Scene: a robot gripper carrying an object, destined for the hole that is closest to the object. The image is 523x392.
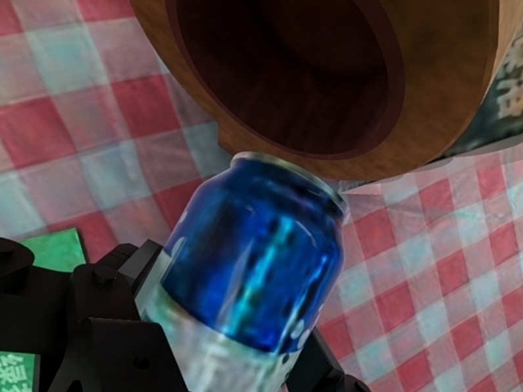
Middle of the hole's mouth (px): (275, 84)
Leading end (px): (289, 191)
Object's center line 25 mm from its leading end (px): (261, 243)
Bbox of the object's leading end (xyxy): [233, 150, 350, 222]
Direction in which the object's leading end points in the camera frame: [0.47, -0.88, 0.06]
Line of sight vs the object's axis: 72°
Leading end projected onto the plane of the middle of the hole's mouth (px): (309, 154)
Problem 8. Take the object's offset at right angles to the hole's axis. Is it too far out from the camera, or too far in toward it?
Too far out from the camera, 27.1 mm.
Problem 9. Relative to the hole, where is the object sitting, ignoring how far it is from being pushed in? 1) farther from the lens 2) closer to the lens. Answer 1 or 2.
1
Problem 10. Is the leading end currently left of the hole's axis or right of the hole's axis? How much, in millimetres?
Right, 23.1 mm
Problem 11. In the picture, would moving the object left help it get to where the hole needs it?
Yes
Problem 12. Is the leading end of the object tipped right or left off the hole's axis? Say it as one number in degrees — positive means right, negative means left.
-1
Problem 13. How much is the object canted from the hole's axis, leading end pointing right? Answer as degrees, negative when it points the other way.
-1
